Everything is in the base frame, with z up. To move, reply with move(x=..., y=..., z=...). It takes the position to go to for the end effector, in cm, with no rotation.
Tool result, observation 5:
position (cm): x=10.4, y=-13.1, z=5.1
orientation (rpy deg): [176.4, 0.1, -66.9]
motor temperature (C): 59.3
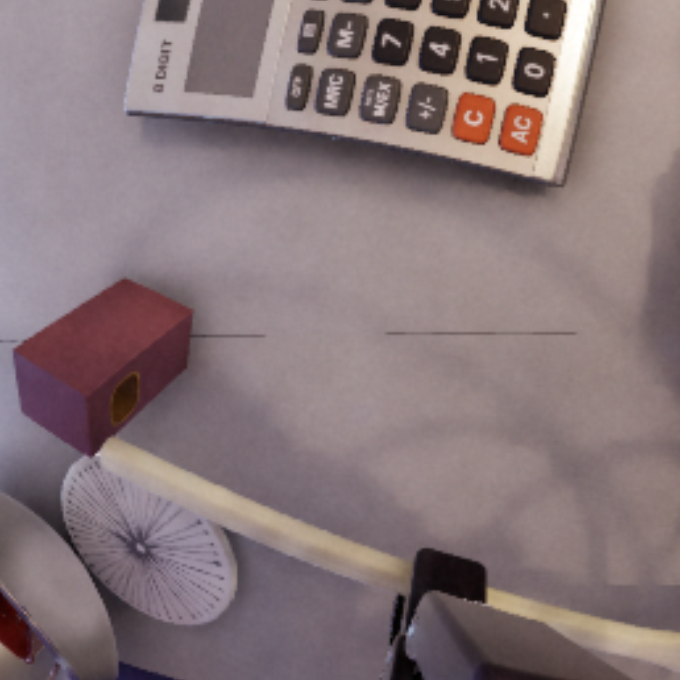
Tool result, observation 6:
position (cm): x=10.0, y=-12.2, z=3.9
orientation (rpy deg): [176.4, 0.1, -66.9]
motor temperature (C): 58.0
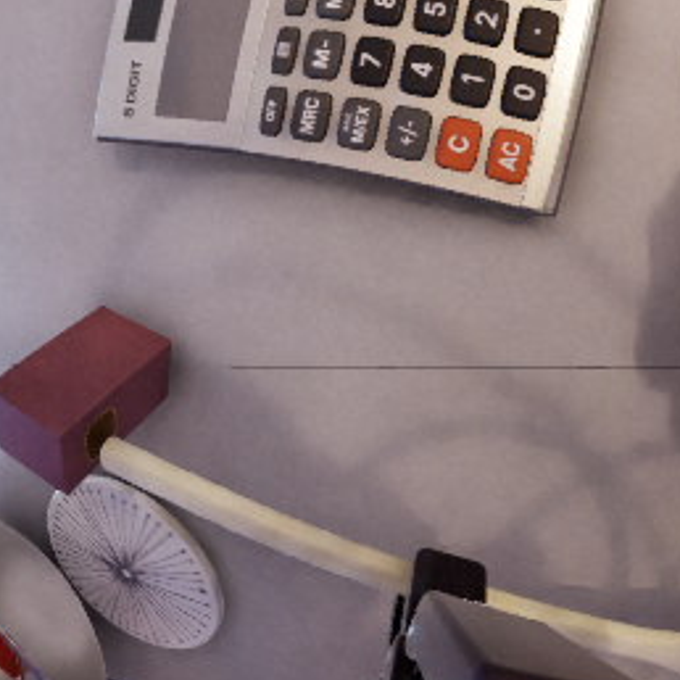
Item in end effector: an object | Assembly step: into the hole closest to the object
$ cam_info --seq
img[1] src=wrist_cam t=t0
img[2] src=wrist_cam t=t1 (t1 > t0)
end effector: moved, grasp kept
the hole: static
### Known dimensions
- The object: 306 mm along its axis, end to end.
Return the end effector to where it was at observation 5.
move(x=10.4, y=-13.1, z=5.1)
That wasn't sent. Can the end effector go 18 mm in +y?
move(x=10.0, y=-10.4, z=3.9)
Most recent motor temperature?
58.0 C
